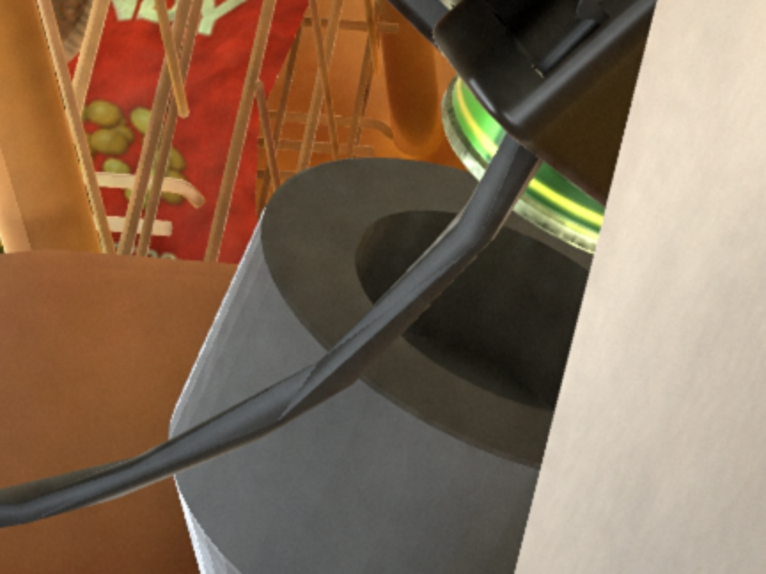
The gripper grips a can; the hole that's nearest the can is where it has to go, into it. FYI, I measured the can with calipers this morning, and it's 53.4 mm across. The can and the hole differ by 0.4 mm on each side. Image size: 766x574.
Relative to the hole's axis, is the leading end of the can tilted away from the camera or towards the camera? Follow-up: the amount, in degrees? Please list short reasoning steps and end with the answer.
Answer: If it were straight, the can would be seen about 64° from end-on
It's seen about 63° from end-on
Its rear end leans 64 - 63 = 1° towards the camera, so its leading end points away from the camera
=> 1° away

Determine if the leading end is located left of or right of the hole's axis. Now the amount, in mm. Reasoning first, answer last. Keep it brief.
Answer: Leading end at [591, 169], hole at [507, 309]
Gap along the axis ≈ 29.0 mm
Pushed straight in, it lands at [520, 310]
Its miss has a component of 12.3 px right
Scale that way ≈ 6.04 px/mm
Offset = 12.3 / 6.04 = 2.0 mm
=> 2.0 mm right

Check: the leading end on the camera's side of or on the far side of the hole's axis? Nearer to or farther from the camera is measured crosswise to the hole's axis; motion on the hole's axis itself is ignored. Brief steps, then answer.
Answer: Leading end at [591, 169], hole at [507, 309]
Gap along the axis ≈ 29.0 mm
Pushed straight in, it lands at [520, 310]
Its miss has a component of 4.9 px away from the camera
Scale that way ≈ 2.89 px/mm
Offset = 4.9 / 2.89 = 1.7 mm
=> Far side

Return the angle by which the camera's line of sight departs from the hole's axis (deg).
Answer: 61

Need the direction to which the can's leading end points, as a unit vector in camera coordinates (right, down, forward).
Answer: [-0.39, 0.78, 0.48]
